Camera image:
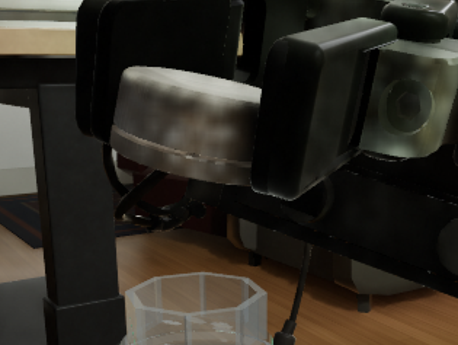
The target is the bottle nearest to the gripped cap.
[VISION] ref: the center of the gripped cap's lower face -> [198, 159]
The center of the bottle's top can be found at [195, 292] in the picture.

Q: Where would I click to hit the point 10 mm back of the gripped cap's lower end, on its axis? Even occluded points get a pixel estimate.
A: [210, 96]
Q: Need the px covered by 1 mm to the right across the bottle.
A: 6.2
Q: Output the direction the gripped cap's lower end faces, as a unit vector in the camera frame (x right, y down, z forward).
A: [-0.21, 0.91, 0.35]
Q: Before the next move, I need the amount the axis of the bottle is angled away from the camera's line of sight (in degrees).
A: 72 deg
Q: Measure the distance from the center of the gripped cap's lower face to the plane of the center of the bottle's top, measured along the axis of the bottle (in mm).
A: 20.8 mm
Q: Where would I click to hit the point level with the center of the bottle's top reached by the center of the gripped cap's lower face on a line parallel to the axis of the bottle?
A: [201, 282]
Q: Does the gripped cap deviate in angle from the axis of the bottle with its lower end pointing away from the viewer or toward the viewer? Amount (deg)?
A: Away, 5 deg
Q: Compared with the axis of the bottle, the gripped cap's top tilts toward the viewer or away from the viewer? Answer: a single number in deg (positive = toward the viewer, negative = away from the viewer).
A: 5
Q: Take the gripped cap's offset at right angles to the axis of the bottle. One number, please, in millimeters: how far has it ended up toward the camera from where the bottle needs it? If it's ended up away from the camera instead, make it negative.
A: -5.0 mm
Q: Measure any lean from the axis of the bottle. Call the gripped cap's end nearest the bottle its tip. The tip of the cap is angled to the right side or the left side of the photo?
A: It is angled to the left side.
